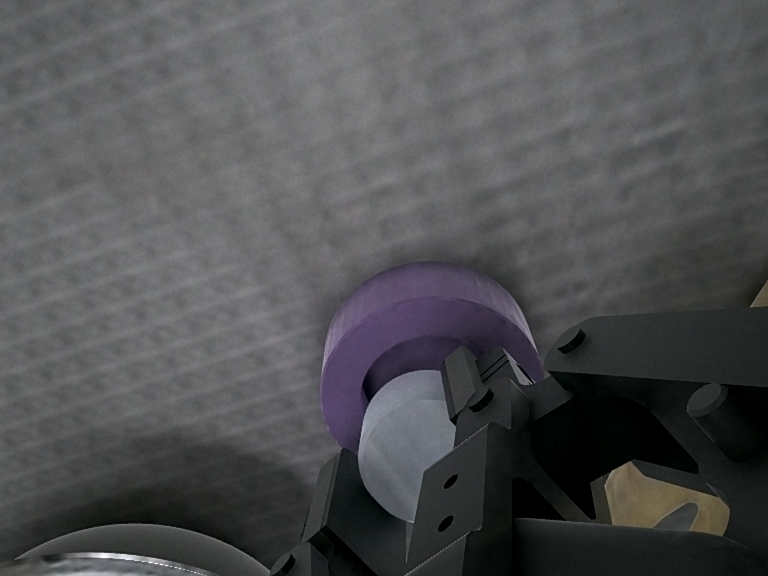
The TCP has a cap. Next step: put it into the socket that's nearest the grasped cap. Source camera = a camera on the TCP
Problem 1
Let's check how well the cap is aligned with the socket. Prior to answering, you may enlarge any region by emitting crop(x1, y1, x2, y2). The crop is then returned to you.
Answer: crop(280, 240, 570, 530)
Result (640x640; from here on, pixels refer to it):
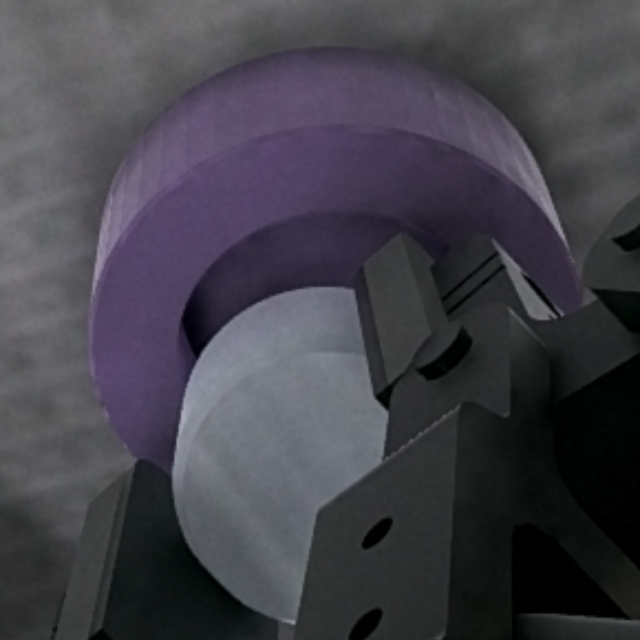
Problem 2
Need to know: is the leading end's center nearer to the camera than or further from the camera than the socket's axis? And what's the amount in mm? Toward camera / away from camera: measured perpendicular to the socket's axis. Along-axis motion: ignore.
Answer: further, 6.1 mm
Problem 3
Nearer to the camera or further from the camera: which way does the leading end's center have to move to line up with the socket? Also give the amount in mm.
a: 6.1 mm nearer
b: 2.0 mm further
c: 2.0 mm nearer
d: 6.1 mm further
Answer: a
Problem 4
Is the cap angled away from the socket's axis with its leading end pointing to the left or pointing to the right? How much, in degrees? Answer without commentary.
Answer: right, 1°
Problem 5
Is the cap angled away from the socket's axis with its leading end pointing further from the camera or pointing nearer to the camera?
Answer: further
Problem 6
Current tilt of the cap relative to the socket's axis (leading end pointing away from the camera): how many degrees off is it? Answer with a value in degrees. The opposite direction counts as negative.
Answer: 14
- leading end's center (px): [326, 425]
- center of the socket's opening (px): [336, 349]
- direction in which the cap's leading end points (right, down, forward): [0.04, -0.20, 0.98]
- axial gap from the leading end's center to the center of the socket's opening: 5.2 mm
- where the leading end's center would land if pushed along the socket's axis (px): [323, 396]
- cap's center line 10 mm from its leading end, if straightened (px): [331, 484]
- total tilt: 14°
